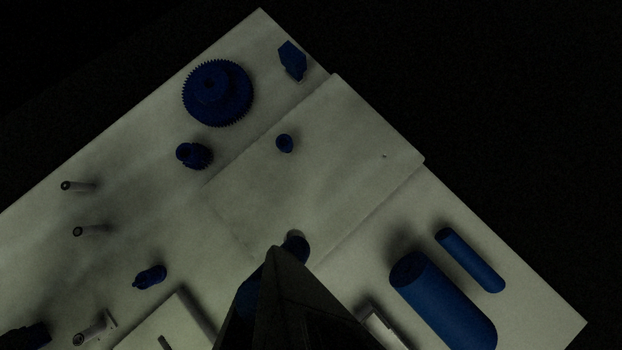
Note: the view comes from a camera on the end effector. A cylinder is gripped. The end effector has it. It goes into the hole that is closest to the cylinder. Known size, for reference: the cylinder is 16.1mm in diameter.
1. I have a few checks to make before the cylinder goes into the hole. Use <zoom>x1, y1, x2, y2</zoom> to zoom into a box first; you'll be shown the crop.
<zoom>250, 190, 350, 290</zoom>
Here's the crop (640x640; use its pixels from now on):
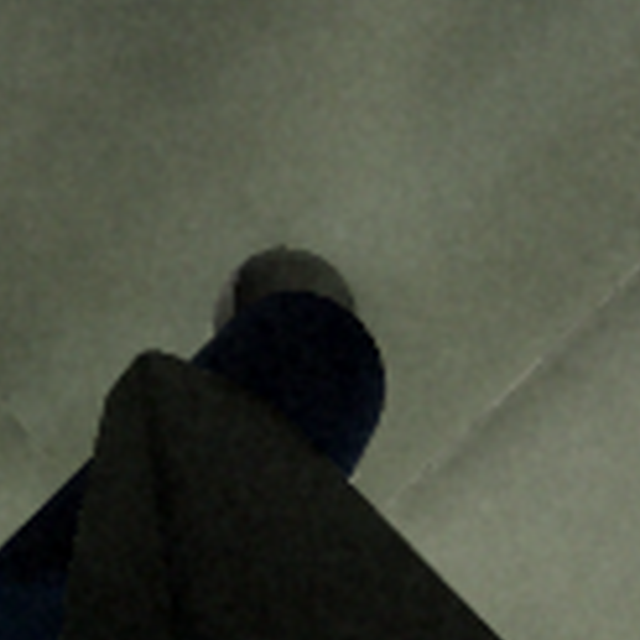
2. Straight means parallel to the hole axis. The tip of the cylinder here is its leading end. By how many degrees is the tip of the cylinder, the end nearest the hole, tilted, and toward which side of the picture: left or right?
9° to the right
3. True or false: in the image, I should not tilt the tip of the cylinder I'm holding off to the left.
False
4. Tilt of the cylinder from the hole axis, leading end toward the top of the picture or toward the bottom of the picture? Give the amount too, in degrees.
8° up
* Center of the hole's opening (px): (285, 320)
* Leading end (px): (299, 378)
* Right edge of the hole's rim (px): (356, 321)
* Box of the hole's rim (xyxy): [214, 247, 355, 394]
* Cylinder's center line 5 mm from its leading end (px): (283, 399)
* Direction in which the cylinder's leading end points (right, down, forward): [0.20, 0.01, 0.98]
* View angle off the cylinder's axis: 26°
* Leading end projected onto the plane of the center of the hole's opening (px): (331, 309)
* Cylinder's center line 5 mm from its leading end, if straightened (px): (293, 391)
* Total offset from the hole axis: 6 mm
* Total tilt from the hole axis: 12°
